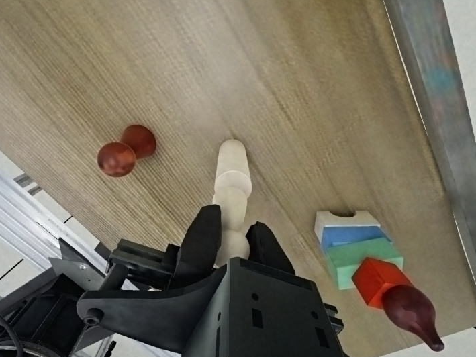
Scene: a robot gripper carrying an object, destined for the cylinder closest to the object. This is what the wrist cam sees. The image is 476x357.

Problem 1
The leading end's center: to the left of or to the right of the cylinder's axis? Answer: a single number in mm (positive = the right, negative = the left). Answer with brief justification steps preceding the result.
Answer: Leading end at (229, 201), cylinder at (233, 188)
Gap along the axis ≈ 19.0 mm
Pushed straight on, it lands at (229, 188)
Its miss has a component of 3.3 px to the left
Scale that way ≈ 1.29 px/mm
Offset = 3.3 / 1.29 = 2.6 mm
So: -2.6
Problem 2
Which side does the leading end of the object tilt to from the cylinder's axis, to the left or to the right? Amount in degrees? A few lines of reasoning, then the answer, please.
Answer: Leading end at (229, 201)
50 mm back along its center line: (229, 251)
If it were straight, that would be at (229, 250)
The difference has a component of 0.0 px to the right
At about 1.96 px/mm, that's 0.0 / 1.96 = 0.0 mm
Its rear end leans asin(0.0 / 50) = 0° that way
So: 0 deg
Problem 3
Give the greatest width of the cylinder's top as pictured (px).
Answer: 38
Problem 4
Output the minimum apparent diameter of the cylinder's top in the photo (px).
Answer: 33
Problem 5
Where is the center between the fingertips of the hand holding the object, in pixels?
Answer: (229, 229)
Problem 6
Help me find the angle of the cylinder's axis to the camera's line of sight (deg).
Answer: 27
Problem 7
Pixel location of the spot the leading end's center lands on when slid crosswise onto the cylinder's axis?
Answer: (233, 201)
